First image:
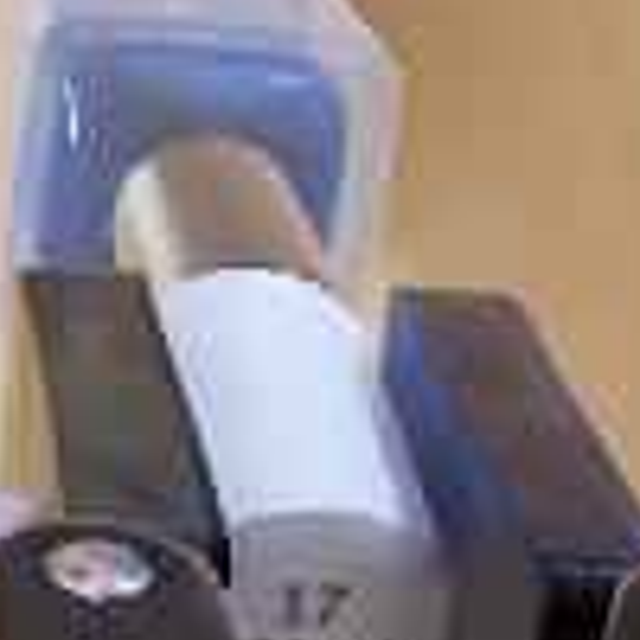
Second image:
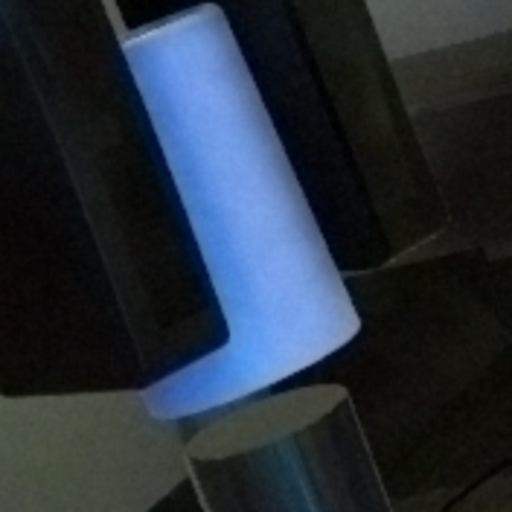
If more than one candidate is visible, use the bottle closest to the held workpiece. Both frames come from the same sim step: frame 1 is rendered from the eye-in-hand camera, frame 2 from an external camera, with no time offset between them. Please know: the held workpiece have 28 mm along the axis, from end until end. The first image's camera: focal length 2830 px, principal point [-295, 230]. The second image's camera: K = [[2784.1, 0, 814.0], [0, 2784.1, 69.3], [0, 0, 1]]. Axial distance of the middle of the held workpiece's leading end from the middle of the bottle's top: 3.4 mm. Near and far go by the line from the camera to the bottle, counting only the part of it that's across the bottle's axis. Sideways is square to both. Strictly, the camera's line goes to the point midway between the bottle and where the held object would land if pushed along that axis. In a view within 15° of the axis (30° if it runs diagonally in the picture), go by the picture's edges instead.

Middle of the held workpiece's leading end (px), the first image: [237, 392]

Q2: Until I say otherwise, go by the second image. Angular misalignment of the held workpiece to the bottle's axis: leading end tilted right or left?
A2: Right
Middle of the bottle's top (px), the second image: [264, 420]
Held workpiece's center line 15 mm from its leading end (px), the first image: [273, 516]
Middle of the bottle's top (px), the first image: [257, 357]
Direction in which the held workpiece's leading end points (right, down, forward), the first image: [0.04, -0.42, 0.91]
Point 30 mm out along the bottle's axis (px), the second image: [123, 55]
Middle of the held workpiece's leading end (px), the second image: [257, 370]

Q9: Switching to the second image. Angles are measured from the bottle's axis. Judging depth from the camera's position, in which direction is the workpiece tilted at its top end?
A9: Away from the camera's position
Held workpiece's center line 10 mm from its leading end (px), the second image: [205, 252]

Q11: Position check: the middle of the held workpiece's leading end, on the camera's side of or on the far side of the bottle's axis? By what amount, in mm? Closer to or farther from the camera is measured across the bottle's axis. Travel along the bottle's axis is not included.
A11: 1.7 mm to the far side

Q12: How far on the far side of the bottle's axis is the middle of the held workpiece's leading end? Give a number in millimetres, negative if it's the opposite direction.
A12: 1.7
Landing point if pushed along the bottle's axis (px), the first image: [229, 371]
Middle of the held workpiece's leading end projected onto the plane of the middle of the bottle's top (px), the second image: [273, 411]

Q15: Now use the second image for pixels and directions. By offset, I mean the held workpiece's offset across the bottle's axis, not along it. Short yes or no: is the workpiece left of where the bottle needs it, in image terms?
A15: No
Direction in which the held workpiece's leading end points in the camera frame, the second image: [0.37, 0.92, 0.14]
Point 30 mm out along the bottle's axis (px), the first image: [343, 574]

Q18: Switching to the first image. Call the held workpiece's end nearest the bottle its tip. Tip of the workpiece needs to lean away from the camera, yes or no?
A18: Yes

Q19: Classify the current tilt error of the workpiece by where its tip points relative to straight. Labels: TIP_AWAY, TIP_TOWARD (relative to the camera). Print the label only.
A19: TIP_TOWARD
